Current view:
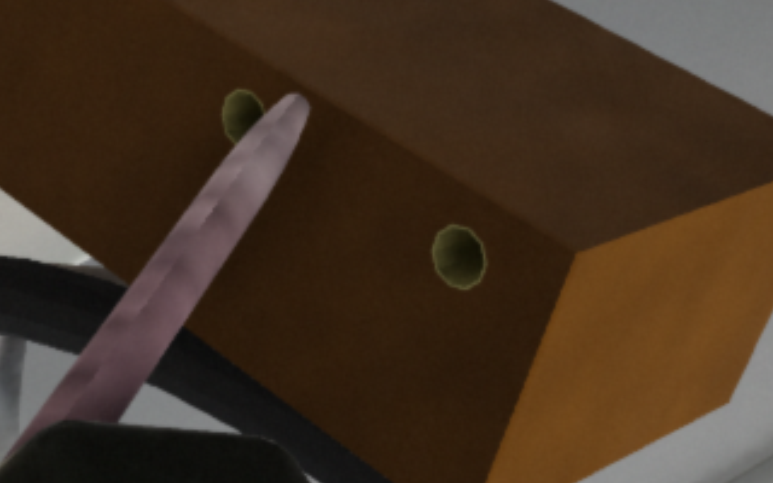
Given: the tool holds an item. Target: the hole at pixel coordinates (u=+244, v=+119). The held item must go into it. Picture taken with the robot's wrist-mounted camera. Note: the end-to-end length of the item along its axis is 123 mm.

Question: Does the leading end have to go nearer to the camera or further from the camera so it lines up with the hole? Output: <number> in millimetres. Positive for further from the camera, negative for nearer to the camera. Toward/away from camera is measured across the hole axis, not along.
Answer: 11.1
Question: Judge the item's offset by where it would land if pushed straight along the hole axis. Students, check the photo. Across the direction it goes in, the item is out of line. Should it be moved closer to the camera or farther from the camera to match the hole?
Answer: Farther
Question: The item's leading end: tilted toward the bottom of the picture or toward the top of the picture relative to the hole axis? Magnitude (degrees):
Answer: up, 19°
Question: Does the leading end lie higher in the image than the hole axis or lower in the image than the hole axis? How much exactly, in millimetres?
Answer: 0.0 mm
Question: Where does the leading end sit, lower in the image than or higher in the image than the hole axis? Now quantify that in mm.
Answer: 0.0 mm
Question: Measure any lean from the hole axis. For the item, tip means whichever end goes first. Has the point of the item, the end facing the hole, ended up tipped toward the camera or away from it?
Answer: Away from it
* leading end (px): (295, 107)
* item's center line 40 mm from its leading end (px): (126, 349)
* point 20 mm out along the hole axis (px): (78, 155)
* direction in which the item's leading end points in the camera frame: [0.32, -0.52, 0.79]
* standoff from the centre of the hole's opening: 5.2 mm
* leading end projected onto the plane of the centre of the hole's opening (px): (335, 98)
